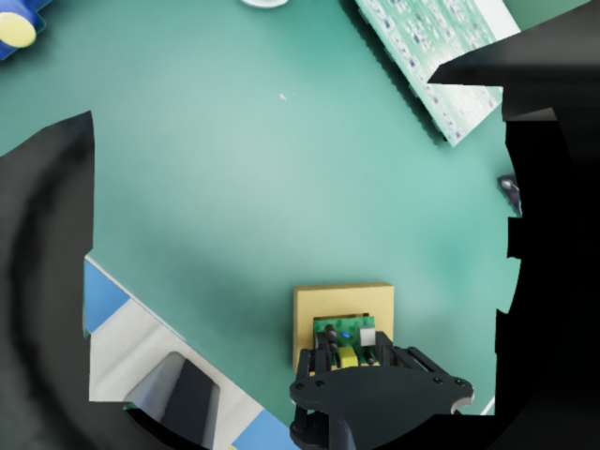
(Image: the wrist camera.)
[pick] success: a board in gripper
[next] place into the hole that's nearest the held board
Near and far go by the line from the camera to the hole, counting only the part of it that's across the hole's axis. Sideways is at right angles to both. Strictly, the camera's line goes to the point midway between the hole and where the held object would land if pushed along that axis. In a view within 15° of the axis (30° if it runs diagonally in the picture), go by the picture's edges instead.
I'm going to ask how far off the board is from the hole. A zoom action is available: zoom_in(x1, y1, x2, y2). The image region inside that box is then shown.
zoom_in(300, 290, 420, 410)
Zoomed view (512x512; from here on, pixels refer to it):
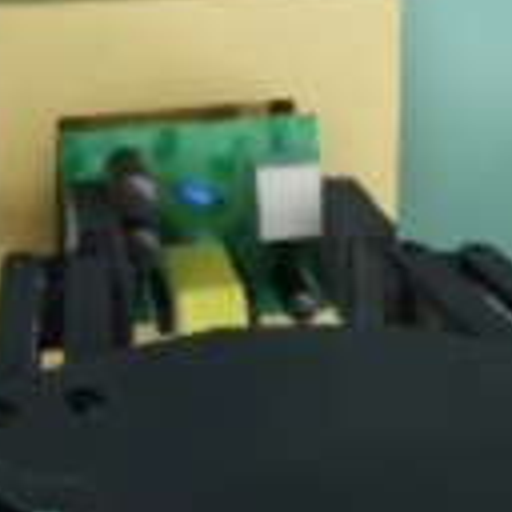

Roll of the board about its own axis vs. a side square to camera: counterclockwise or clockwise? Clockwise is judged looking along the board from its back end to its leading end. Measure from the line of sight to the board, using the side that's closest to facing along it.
Clockwise

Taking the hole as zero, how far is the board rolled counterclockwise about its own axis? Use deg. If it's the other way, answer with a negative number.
4

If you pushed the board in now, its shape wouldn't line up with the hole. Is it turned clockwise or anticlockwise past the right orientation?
It's turned anticlockwise past it.

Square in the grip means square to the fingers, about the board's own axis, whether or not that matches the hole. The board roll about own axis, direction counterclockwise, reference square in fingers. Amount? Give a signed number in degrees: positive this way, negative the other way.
3

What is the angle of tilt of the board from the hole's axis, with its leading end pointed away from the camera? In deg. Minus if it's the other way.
9

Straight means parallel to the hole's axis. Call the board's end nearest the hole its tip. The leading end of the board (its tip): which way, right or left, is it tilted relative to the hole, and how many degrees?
Right, 7°

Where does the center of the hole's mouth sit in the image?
[177, 202]

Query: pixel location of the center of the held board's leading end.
[192, 219]

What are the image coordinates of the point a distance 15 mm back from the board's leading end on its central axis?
[211, 258]

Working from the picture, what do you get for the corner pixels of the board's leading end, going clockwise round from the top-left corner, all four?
[57, 130], [315, 112], [327, 307], [69, 326]

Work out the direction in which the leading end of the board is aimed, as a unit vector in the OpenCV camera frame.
[-0.02, 0.02, 1.00]

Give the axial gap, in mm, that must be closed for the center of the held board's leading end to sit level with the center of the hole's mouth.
8 mm

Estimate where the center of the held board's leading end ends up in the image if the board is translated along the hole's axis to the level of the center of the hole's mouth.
[177, 200]

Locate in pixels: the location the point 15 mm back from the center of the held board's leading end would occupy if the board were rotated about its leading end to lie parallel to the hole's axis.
[228, 261]
